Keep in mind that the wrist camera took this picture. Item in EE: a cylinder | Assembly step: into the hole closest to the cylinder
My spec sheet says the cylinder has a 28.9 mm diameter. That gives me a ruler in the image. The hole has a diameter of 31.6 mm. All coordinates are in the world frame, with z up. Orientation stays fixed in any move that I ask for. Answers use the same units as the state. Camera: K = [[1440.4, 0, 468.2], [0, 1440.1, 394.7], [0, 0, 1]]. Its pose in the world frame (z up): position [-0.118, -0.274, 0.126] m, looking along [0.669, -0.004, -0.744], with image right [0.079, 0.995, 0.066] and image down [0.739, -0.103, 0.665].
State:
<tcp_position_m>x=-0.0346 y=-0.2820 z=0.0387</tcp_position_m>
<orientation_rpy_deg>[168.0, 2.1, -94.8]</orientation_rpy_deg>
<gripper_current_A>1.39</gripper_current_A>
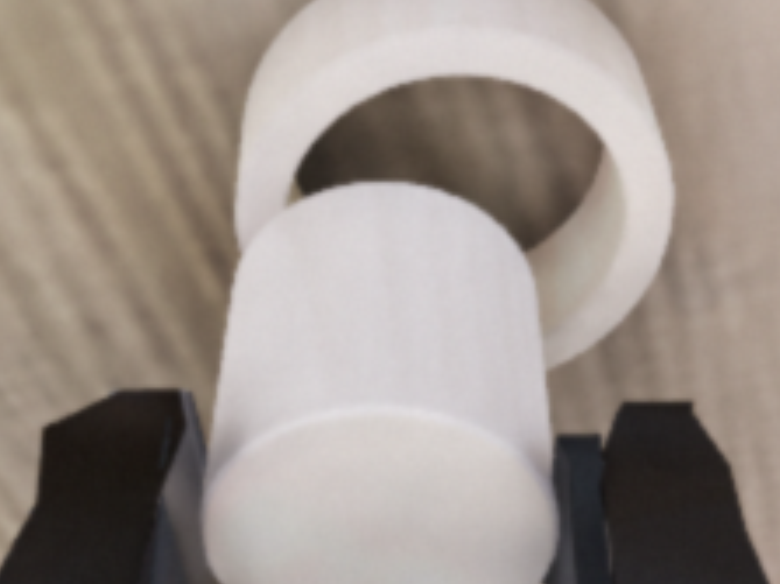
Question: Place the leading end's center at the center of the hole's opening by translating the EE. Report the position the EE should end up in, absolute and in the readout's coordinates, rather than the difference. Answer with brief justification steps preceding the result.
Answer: Now at x=-0.0346 y=-0.2820 z=0.0387
Move by x=-0.0066 y=0.0075 z=-0.0021
x: -0.0346 - 0.0066 = -0.0412
y: -0.2820 + 0.0075 = -0.2745
z: 0.0387 - 0.0021 = 0.0366
Answer: x=-0.0412 y=-0.2745 z=0.0366
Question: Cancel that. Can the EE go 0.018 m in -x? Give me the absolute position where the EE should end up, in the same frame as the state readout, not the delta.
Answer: x=-0.0526 y=-0.2820 z=0.0387
